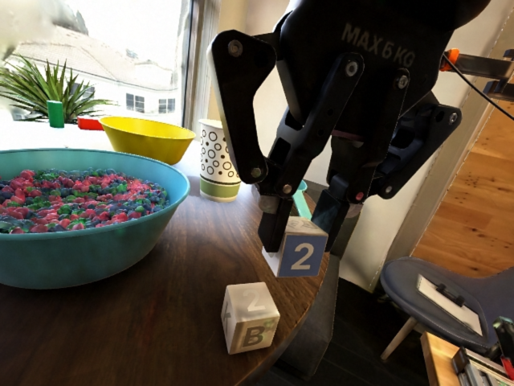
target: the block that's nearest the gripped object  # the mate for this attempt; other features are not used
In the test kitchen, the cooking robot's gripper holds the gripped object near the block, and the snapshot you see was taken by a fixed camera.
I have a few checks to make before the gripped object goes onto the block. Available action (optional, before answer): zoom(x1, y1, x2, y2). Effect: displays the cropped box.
zoom(170, 170, 370, 370)
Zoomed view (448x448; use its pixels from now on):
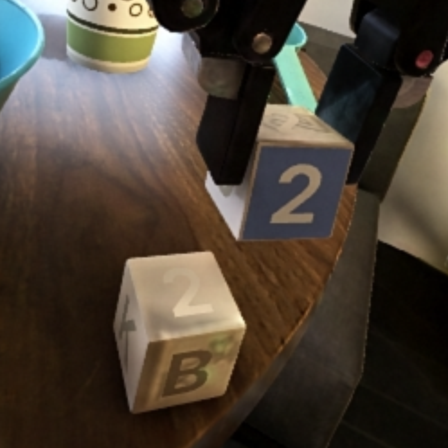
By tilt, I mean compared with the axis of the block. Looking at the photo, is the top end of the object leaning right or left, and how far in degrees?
Left, 4°
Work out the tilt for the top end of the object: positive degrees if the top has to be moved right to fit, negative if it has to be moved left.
+4°
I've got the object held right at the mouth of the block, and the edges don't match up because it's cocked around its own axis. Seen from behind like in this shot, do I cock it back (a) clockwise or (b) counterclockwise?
b
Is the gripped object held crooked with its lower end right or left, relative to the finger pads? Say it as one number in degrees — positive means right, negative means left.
0
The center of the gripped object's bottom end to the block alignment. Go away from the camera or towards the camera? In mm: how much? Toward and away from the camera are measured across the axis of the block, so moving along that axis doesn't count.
14.7 mm towards
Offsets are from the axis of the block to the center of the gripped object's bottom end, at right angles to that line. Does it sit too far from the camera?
Yes.
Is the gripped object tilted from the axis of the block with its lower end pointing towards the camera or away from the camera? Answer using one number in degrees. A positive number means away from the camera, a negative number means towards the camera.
-7
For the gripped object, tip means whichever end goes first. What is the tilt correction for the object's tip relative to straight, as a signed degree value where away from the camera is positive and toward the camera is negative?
+7°
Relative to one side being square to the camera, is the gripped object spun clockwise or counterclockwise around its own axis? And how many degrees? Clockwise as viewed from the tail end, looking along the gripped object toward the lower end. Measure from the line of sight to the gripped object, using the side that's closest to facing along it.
31° counterclockwise
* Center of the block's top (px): (184, 290)
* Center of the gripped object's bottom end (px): (264, 211)
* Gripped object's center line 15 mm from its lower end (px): (274, 166)
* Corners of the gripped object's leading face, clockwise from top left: (203, 186), (285, 186), (332, 240), (236, 244)
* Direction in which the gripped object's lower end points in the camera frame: [-0.16, 0.96, 0.23]
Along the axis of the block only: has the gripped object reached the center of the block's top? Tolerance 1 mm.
No
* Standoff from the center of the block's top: 24.8 mm
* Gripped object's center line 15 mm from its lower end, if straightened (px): (276, 170)
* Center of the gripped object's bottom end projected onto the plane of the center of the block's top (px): (244, 274)
